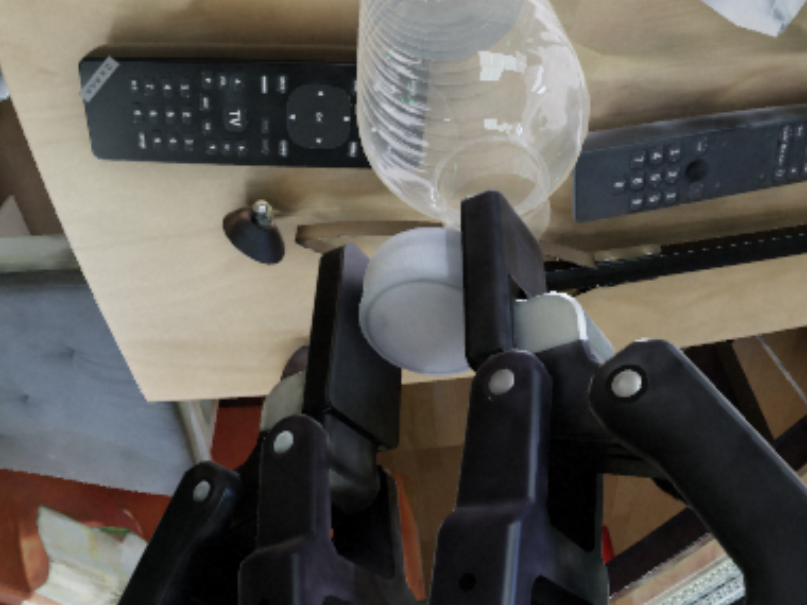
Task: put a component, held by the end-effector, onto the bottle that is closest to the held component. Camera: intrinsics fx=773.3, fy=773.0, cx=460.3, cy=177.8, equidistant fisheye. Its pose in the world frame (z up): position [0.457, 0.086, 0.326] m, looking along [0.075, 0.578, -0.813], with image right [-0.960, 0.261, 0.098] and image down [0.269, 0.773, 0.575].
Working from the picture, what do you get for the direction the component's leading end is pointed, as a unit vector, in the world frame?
[-0.17, 0.10, -0.98]

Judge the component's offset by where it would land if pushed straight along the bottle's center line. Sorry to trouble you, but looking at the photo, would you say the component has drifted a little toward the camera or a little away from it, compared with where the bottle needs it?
toward

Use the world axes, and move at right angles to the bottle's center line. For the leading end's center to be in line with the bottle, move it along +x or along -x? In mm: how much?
-x, 13.7 mm

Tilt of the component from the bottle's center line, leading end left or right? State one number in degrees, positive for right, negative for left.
+10.7

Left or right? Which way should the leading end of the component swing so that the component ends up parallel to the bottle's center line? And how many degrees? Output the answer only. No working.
left, 10.7°

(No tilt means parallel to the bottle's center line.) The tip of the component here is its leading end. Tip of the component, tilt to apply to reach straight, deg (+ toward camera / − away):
4.2°

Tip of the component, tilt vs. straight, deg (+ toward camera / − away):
-4.2°
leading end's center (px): (438, 285)
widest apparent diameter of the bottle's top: 121 px
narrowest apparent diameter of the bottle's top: 96 px
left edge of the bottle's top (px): (430, 200)
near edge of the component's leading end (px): (427, 226)
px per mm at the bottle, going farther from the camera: 3.5
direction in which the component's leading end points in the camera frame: [0.10, -0.54, 0.84]
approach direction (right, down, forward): [-0.10, -0.57, 0.81]
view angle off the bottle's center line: 37.0°
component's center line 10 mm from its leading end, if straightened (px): (442, 322)
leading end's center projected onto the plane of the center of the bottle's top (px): (427, 193)
